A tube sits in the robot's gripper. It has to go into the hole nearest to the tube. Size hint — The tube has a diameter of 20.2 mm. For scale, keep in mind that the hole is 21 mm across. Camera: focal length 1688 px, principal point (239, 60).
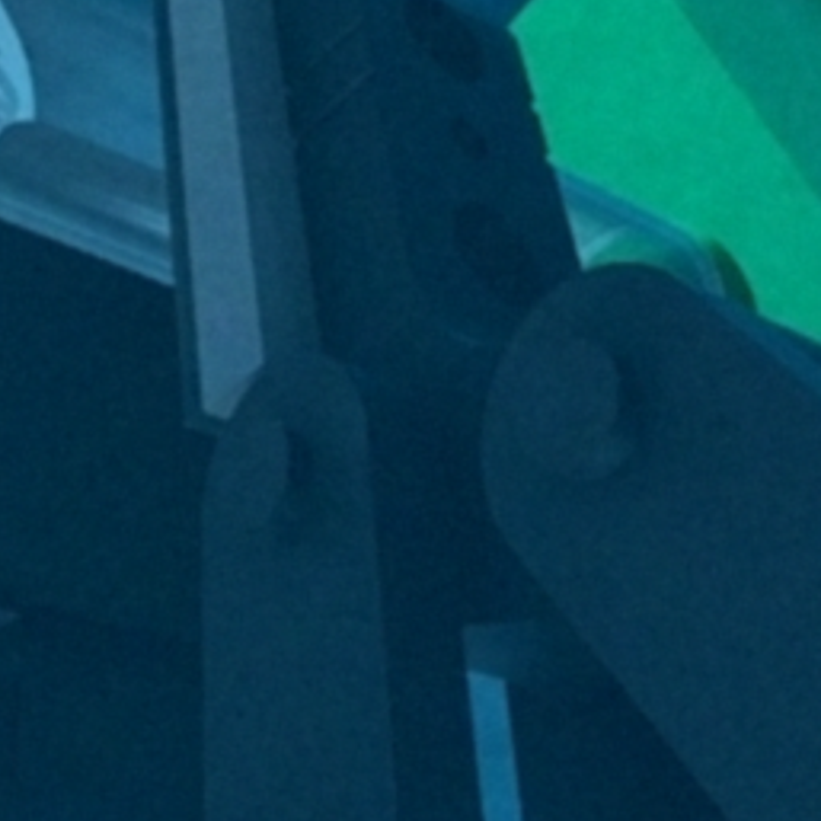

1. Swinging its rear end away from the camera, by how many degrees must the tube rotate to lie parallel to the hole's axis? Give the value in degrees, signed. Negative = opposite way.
-6
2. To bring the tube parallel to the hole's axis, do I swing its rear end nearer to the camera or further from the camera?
nearer
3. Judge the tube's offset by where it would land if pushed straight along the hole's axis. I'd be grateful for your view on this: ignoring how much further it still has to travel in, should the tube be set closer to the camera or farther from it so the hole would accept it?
closer
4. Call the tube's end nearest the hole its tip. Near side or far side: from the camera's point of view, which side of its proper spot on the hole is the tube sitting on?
Far side
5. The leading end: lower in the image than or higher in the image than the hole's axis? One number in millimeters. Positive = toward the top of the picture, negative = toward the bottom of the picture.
0.4
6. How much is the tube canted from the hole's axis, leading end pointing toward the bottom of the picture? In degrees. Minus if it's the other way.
10
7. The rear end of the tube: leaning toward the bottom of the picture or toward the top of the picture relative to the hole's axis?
up
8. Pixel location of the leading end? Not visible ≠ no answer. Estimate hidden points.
(629, 337)
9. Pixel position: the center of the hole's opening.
(652, 345)
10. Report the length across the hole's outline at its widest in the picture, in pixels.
255
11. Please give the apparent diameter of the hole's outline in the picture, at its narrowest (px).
205
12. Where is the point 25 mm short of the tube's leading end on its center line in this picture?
(406, 235)
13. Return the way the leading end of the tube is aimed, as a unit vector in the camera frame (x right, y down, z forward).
[0.79, 0.39, 0.48]
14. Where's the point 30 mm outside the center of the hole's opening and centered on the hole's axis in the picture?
(392, 299)
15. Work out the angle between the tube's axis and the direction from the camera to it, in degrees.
46
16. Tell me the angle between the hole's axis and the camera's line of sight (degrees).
38
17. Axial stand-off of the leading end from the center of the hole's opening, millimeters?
2.1 mm
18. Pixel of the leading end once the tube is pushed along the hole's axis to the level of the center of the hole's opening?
(645, 339)
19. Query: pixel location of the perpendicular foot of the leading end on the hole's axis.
(635, 342)
